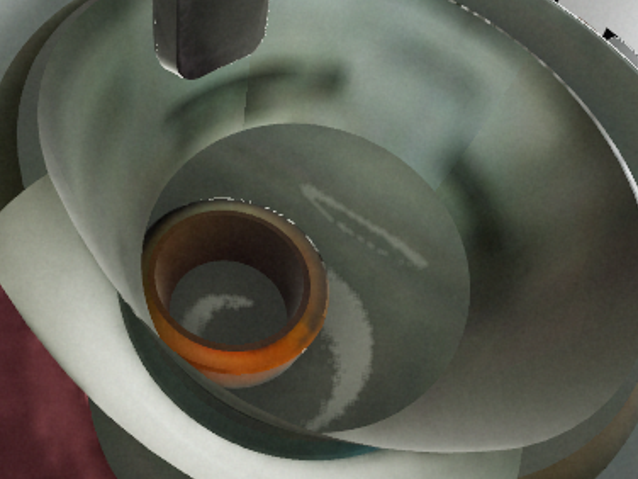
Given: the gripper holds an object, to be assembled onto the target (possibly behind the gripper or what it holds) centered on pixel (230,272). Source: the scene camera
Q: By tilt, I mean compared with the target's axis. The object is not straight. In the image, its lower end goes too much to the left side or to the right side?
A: left
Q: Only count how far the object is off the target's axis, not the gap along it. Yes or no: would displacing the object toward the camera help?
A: Yes
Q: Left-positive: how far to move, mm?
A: 18.5 mm
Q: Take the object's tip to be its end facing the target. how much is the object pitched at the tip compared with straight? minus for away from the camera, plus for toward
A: -3°
